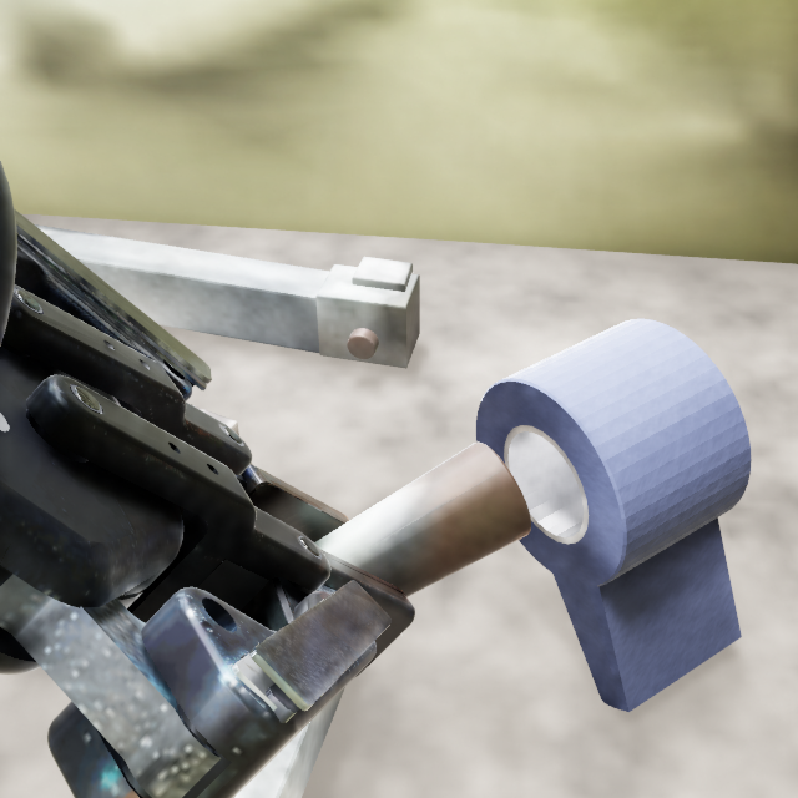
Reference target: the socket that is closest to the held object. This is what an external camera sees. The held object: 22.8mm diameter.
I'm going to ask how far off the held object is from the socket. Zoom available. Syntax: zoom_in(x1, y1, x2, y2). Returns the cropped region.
zoom_in(320, 270, 690, 640)
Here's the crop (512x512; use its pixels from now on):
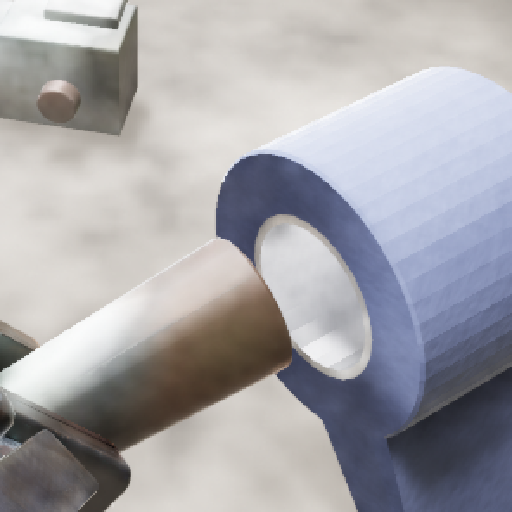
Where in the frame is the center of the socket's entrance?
[311, 297]
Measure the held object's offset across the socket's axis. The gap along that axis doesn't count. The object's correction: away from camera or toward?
Away from the camera.
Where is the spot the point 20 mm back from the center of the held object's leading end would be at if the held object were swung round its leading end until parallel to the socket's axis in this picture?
[149, 355]
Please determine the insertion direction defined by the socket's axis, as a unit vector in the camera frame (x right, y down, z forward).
[0.82, -0.38, 0.44]
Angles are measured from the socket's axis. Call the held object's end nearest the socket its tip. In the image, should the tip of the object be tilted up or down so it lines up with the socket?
down
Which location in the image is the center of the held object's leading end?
[252, 301]
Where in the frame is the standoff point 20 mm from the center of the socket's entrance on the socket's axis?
[212, 350]
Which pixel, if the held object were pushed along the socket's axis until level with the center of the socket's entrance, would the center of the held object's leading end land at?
[306, 273]
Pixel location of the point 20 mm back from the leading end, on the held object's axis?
[144, 363]
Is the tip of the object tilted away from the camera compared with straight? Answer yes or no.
no
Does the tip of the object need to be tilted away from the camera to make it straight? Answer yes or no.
yes
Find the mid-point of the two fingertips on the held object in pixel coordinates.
[42, 454]
